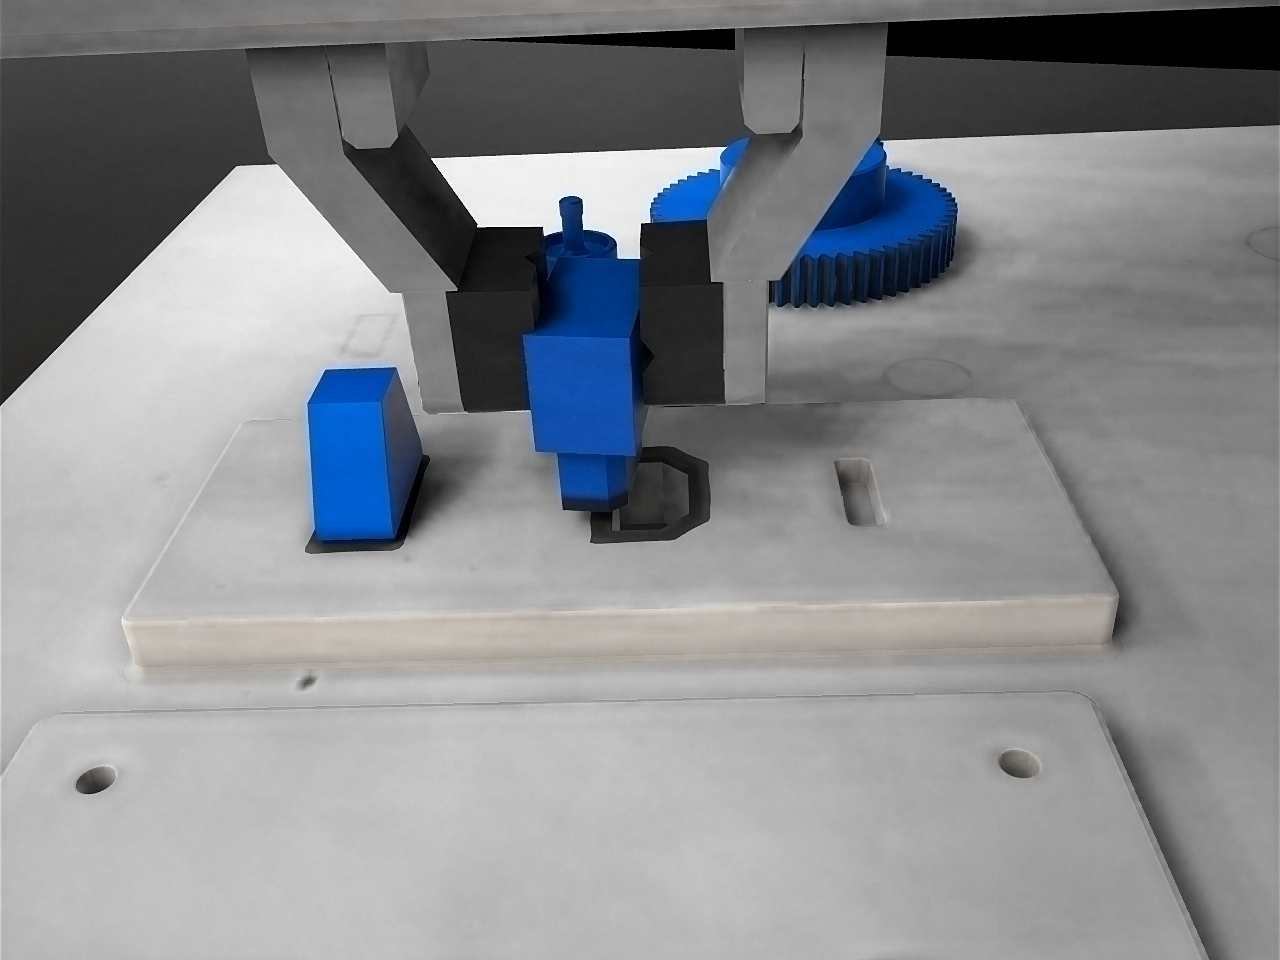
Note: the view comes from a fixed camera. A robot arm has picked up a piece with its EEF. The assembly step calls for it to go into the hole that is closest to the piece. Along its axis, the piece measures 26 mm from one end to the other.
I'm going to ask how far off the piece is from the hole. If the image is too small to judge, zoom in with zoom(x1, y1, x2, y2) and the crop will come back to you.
zoom(390, 170, 840, 620)
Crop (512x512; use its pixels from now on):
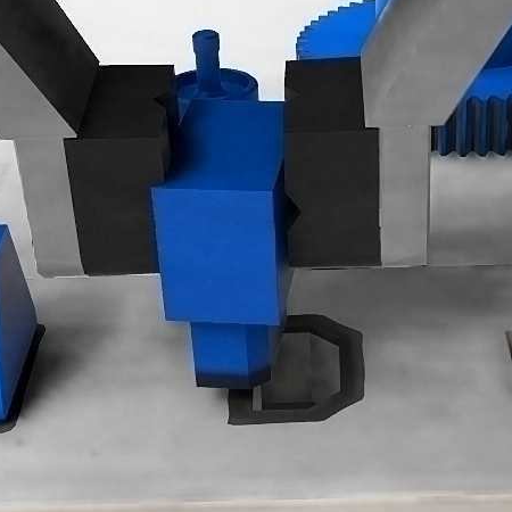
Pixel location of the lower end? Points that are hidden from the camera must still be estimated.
x=244, y=346
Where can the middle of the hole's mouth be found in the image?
x=296, y=366
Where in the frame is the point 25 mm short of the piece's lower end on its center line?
x=230, y=150
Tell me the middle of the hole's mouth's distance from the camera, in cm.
16.5 cm
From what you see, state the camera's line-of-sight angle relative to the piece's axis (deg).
56°
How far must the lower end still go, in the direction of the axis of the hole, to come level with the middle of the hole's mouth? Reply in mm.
3.1 mm
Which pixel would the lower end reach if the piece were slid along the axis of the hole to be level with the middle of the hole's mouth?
x=246, y=369
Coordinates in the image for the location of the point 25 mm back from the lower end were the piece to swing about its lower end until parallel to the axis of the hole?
x=230, y=144
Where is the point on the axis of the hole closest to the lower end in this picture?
x=295, y=343
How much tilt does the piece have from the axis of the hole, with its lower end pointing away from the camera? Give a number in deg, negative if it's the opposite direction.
+4
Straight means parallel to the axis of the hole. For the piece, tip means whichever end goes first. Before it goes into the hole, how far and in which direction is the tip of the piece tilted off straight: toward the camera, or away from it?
4° away from the camera
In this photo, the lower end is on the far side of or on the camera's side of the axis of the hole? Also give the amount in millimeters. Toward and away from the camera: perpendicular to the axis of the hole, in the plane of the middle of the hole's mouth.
0.0 mm
